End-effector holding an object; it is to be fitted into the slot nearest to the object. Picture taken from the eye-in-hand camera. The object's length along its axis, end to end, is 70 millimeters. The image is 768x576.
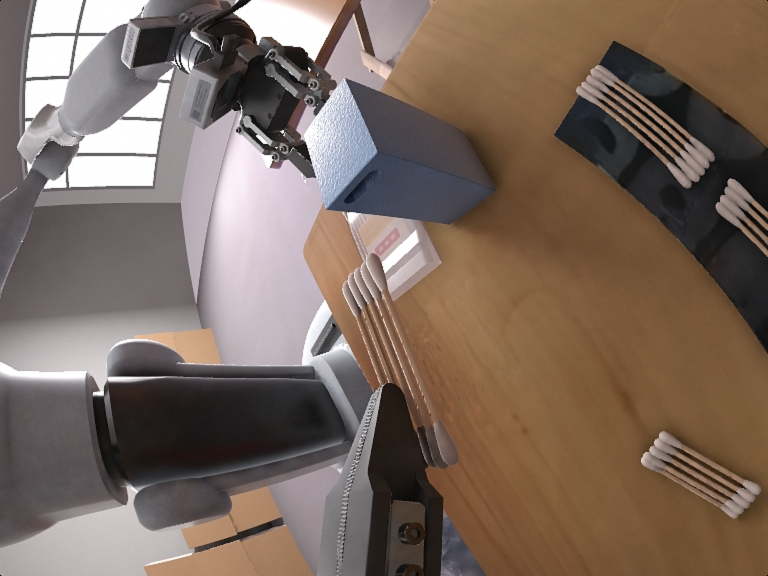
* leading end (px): (358, 266)
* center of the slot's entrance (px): (362, 187)
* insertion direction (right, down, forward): [-0.32, -0.91, 0.26]
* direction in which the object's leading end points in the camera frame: [-0.35, -0.87, 0.36]
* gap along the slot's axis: 32 mm
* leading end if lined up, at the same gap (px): (388, 260)
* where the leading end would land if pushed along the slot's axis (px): (334, 191)
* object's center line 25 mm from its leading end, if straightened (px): (381, 336)

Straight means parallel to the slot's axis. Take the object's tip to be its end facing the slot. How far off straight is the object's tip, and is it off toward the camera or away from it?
6°, away from the camera

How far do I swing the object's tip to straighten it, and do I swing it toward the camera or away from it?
6°, toward the camera

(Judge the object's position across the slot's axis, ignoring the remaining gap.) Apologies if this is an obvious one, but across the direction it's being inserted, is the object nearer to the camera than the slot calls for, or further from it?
nearer

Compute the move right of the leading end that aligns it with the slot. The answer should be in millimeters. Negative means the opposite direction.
+11

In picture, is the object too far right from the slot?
No

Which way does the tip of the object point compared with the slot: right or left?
Left

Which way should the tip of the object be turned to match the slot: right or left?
Right
